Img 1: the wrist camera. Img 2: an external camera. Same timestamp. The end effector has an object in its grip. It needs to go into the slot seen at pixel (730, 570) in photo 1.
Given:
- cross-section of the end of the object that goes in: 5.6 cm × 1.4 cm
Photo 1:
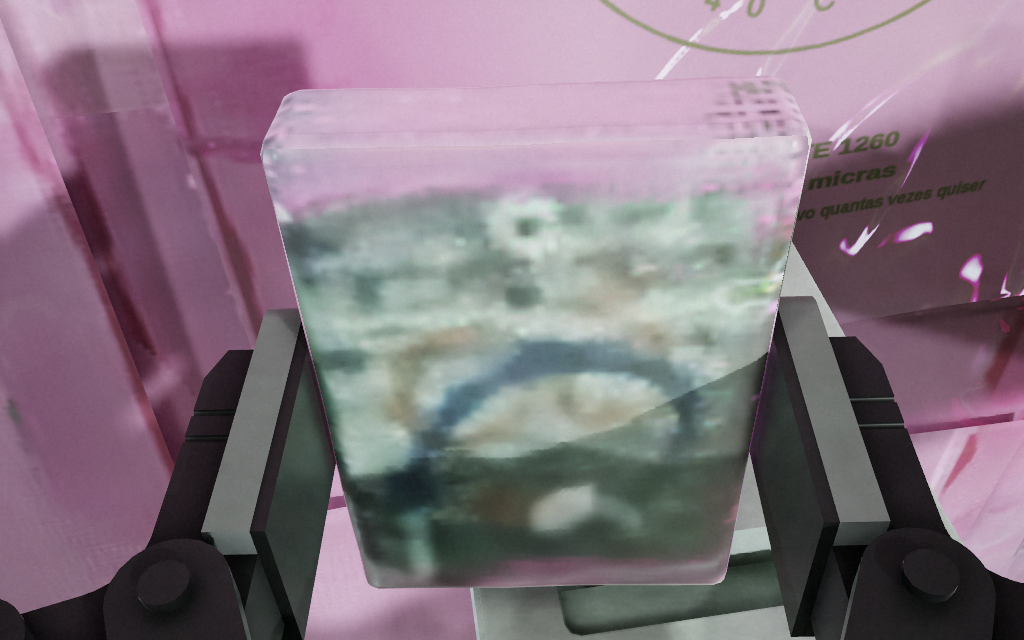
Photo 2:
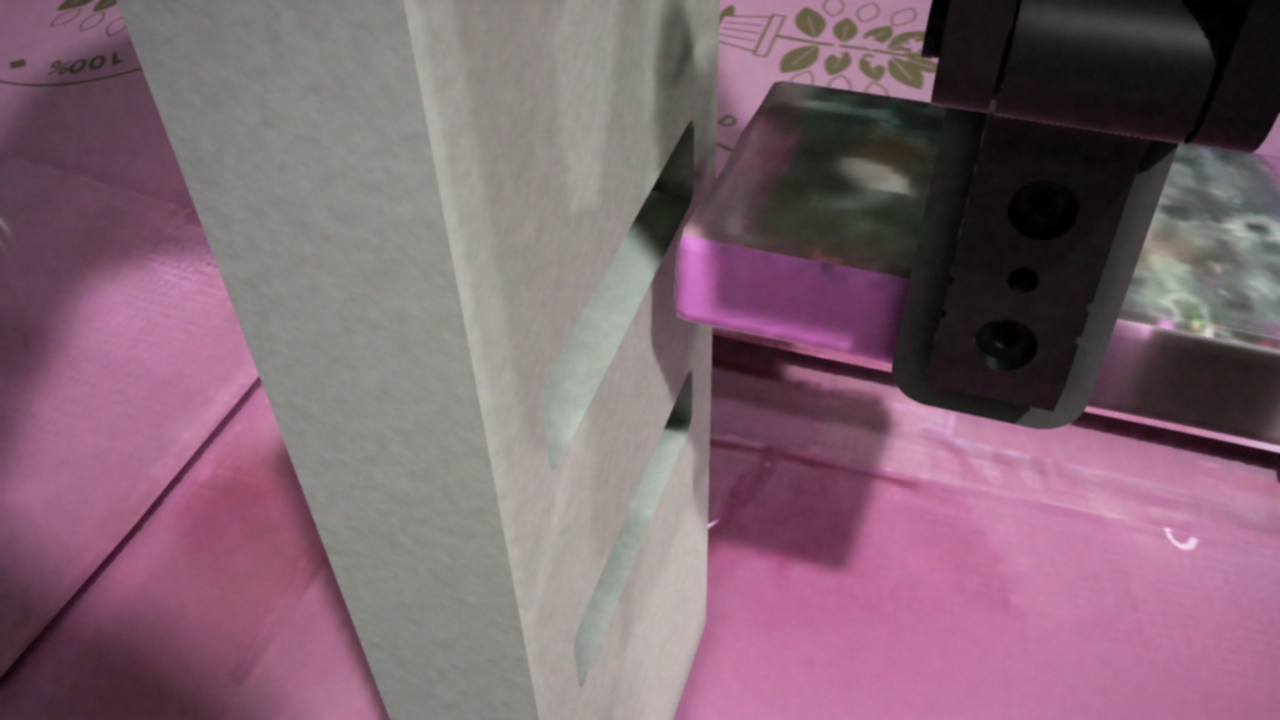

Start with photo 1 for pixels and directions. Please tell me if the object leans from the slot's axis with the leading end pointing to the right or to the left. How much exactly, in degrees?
1° right

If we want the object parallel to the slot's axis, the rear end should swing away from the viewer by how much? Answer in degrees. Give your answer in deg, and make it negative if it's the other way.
-1

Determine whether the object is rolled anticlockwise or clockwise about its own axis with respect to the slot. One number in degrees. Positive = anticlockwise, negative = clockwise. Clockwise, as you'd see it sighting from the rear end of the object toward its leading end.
-9

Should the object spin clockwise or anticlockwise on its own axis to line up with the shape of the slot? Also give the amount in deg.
9° anticlockwise
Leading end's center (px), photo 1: [544, 555]
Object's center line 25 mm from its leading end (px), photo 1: [542, 453]
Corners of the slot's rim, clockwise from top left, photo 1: [550, 556], [879, 510], [917, 585], [566, 637]
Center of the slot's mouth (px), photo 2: [629, 277]
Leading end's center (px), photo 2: [724, 185]
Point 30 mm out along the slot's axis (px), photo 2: [864, 324]
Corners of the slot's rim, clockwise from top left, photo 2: [694, 112], [693, 198], [551, 479], [539, 390]
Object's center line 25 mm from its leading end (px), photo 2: [894, 216]
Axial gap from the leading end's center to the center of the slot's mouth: 4.3 mm
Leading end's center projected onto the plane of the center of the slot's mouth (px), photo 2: [696, 180]
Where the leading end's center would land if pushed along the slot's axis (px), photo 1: [544, 570]

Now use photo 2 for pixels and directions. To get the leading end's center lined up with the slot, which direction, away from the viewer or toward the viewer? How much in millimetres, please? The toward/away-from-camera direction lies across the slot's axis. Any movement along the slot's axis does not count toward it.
26.3 mm toward

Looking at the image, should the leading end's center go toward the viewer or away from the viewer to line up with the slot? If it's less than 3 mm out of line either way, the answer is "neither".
Toward

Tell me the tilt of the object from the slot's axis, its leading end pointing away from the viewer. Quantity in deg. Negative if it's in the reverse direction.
-1
